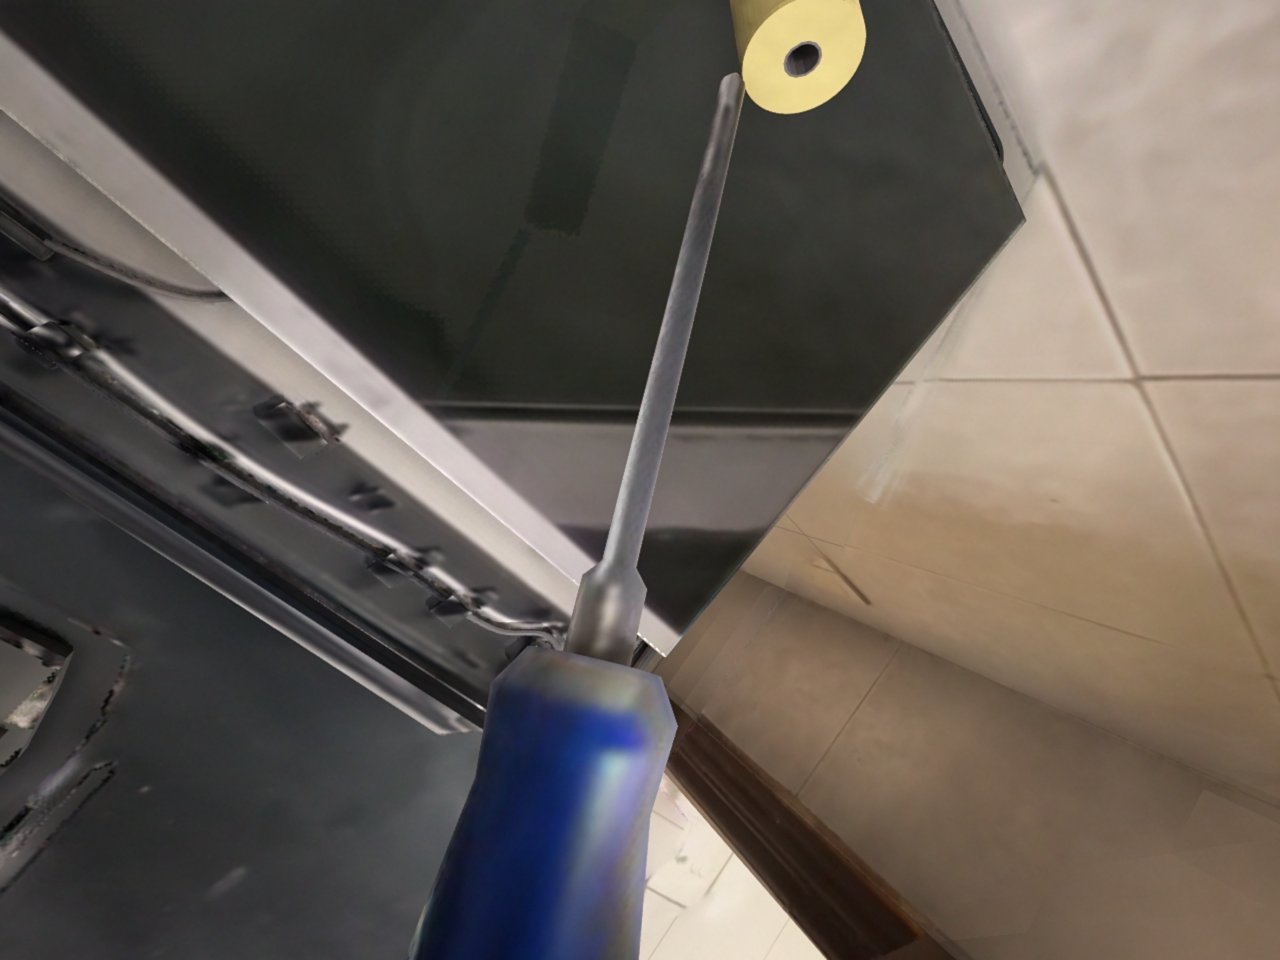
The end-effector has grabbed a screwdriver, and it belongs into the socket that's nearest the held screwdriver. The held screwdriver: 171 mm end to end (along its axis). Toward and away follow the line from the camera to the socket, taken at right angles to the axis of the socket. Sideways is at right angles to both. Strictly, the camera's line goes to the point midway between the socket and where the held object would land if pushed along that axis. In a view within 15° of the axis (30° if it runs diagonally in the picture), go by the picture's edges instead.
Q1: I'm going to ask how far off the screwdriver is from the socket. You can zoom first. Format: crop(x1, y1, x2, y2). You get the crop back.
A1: crop(590, 0, 860, 270)
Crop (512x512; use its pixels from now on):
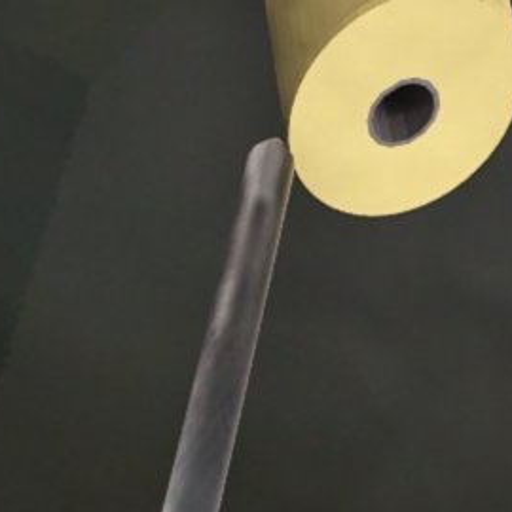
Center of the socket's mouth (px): (403, 113)
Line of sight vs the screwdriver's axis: 36 degrees
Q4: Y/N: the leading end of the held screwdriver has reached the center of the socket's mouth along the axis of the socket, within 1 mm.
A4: Yes
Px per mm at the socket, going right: 14.0
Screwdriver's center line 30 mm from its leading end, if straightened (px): (323, 448)
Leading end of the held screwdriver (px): (276, 137)
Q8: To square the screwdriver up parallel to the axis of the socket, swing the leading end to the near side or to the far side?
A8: Near side
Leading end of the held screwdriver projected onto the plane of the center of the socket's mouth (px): (275, 130)
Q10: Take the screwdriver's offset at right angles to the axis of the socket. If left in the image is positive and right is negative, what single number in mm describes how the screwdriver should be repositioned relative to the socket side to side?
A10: -9.5 mm
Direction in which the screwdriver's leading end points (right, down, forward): [0.20, -0.92, 0.34]
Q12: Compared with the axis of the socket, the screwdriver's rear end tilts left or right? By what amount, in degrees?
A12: Left, 14 degrees
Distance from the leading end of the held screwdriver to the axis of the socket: 9.8 mm
